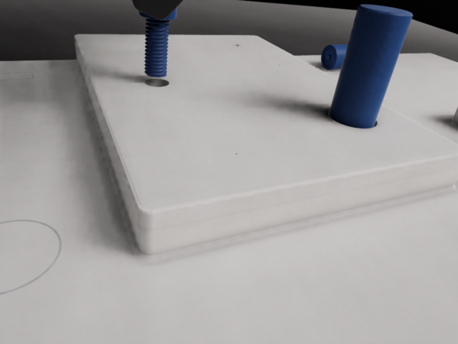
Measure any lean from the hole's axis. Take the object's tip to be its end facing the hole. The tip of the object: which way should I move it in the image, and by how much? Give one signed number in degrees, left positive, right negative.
-2°

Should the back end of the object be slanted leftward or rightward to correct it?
It should be slanted leftward.
